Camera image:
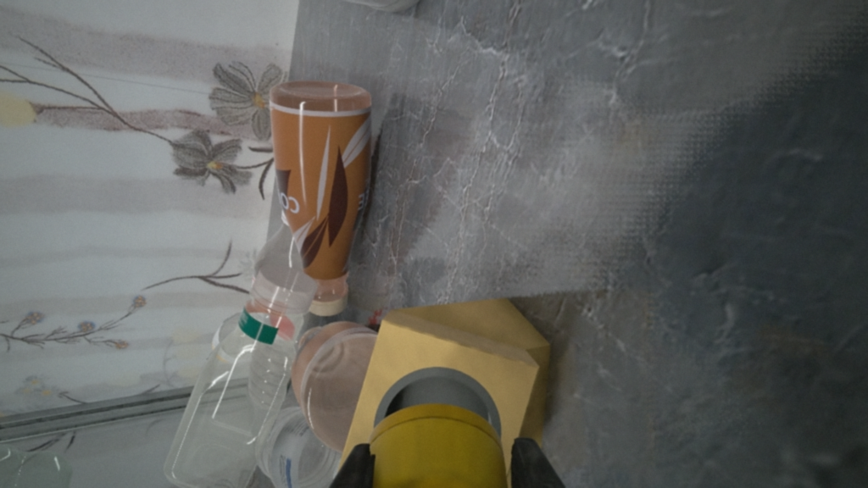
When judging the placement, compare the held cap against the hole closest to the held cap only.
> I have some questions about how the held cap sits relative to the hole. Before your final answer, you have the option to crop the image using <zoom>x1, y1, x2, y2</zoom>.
<zoom>330, 208, 610, 488</zoom>
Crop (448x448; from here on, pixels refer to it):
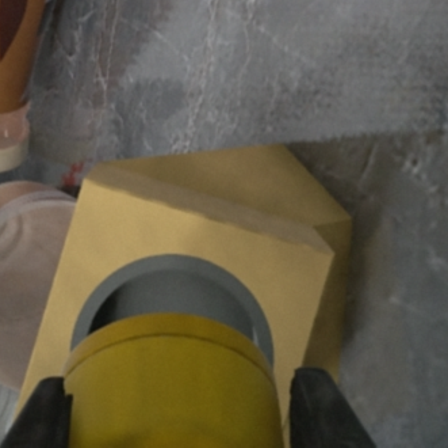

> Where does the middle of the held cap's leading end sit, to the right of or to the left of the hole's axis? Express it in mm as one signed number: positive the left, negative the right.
0.6

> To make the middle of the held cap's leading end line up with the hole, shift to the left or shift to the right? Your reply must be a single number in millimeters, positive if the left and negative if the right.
-0.6

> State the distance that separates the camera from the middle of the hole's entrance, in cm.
14.8 cm

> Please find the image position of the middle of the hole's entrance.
(171, 356)

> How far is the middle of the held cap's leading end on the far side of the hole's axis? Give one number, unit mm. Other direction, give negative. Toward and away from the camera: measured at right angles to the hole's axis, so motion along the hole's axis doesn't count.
-9.7

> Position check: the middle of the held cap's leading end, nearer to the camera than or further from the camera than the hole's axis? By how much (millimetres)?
Nearer, 9.7 mm

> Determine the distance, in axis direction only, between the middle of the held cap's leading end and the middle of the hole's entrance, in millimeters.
36.7 mm

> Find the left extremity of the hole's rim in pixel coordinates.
(84, 353)

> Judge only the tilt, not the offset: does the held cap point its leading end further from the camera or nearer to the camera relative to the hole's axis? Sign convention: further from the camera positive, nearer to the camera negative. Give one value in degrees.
-26

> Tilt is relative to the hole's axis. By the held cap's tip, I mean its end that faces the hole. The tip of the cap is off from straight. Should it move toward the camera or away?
away

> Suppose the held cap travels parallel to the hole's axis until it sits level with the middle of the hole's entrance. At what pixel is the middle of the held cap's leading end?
(170, 305)

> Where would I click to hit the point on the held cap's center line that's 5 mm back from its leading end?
(167, 424)

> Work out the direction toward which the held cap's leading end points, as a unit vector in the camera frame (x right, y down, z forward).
[0.00, -0.43, 0.90]

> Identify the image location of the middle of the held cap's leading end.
(167, 392)

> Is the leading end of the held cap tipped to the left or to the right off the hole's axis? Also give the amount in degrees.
Left, 1 degree
